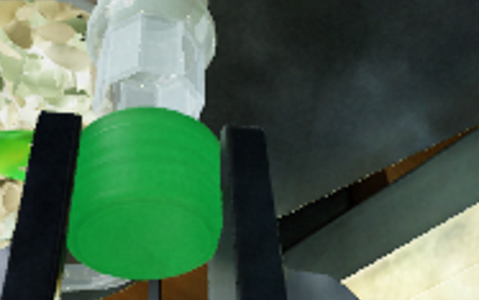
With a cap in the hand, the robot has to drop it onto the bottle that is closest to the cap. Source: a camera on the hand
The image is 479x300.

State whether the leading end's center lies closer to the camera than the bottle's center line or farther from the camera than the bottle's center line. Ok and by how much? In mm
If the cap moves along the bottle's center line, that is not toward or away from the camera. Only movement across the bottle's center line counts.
farther, 2 mm

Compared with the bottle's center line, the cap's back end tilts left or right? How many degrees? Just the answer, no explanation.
right, 1 degree

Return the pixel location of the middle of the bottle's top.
(148, 106)

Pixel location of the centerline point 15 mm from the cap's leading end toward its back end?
(144, 225)

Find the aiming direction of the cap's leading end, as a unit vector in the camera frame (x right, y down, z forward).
[-0.05, -0.67, 0.74]

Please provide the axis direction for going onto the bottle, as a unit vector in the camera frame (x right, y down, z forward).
[-0.04, -0.64, 0.77]

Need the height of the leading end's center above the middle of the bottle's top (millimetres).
9 mm

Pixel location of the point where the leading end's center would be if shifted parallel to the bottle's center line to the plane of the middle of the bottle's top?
(148, 112)
